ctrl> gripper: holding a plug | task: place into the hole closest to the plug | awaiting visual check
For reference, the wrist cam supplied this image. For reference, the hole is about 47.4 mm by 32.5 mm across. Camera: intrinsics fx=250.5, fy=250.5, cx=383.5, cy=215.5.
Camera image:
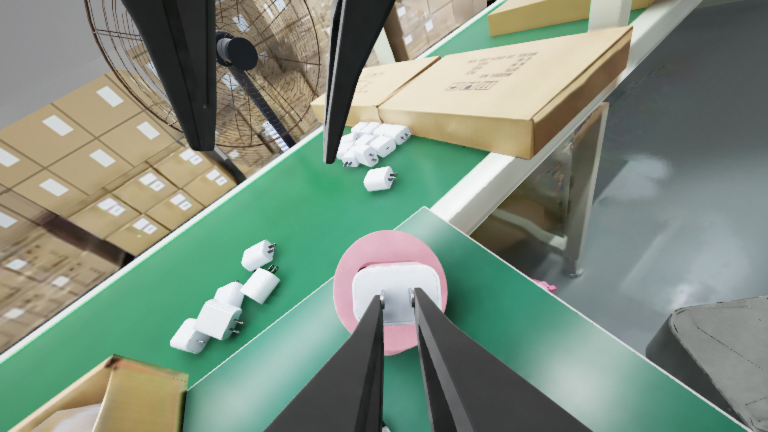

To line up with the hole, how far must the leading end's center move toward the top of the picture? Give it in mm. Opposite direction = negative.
-0.2
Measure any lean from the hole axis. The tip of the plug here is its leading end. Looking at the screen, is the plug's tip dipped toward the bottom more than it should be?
No
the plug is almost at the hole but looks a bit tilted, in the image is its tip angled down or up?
its tip is angled up.
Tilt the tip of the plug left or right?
Left
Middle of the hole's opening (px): (392, 285)
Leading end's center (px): (395, 284)
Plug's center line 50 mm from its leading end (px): (397, 298)
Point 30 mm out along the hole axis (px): (405, 280)
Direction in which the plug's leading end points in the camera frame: [0.03, 0.14, 0.99]
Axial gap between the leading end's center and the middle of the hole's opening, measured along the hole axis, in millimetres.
Can't tell exactly from nearly end-on: about 1 to 19 mm. A look from the side would settle it.
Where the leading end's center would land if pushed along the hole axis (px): (392, 285)
